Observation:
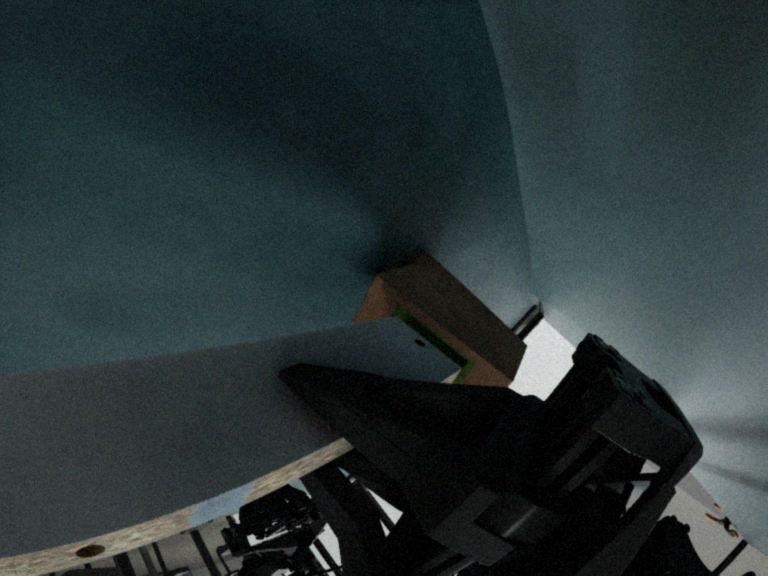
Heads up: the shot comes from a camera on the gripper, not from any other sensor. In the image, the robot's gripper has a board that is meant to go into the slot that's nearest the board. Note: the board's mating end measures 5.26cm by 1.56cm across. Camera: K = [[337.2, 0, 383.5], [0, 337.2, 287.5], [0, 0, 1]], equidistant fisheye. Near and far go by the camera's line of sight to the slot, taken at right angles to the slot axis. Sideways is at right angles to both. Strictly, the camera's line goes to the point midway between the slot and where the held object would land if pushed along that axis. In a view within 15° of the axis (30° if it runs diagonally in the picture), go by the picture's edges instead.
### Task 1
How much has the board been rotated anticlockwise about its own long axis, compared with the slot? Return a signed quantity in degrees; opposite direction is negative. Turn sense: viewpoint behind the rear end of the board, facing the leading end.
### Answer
4
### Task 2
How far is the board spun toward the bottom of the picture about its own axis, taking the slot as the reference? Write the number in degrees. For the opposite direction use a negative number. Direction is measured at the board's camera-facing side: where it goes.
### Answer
-4
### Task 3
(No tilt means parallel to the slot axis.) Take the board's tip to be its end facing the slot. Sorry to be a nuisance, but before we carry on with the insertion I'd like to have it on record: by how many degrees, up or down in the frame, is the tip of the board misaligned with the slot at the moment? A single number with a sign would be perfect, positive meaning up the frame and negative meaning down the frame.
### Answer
-9°
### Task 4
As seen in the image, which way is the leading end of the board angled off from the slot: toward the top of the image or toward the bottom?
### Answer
bottom
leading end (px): (422, 351)
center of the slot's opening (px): (428, 344)
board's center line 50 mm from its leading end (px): (372, 370)
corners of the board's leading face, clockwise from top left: (396, 316), (462, 368), (448, 387), (386, 335)
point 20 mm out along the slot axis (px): (414, 355)
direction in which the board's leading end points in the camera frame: [0.58, -0.03, 0.82]
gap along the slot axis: 13.2 mm
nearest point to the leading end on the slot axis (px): (419, 351)
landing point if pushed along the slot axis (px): (430, 344)
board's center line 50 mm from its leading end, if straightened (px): (378, 386)
